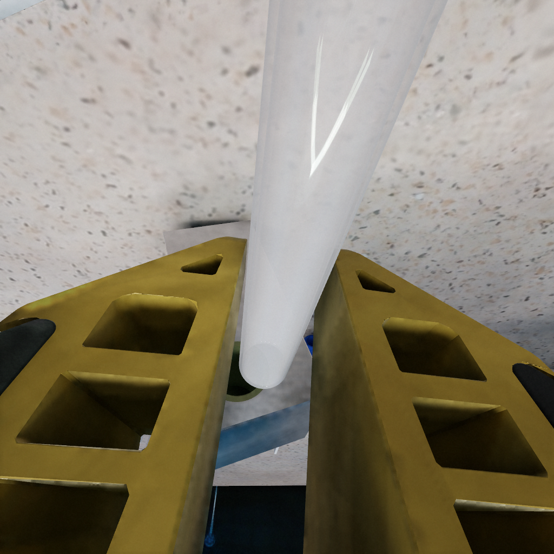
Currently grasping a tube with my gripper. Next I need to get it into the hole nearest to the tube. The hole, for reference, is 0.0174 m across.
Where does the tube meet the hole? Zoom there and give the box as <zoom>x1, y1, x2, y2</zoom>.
<zoom>160, 210, 390, 440</zoom>
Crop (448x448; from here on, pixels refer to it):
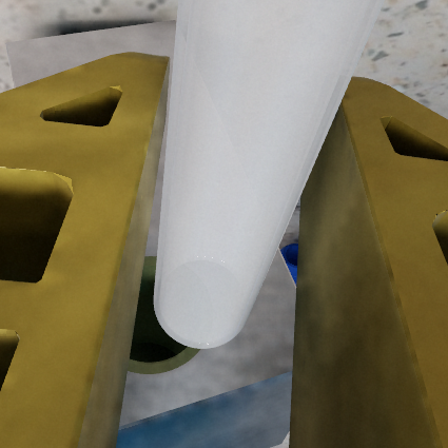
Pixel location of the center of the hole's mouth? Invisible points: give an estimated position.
(150, 311)
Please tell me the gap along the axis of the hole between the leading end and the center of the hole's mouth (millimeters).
14.3 mm
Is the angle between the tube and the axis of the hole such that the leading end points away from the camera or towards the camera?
Away
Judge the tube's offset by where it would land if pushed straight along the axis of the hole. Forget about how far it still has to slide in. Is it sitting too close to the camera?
Yes
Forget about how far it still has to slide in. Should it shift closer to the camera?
No
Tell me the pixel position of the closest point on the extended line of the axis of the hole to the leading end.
(153, 269)
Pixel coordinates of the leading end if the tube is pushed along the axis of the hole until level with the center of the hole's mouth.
(194, 340)
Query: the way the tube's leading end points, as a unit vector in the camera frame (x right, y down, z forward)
[-0.12, 0.57, 0.81]
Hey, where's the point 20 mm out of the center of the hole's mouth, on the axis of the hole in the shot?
(154, 250)
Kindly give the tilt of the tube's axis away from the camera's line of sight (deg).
21 deg
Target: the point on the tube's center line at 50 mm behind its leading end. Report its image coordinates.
(253, 93)
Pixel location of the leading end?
(202, 300)
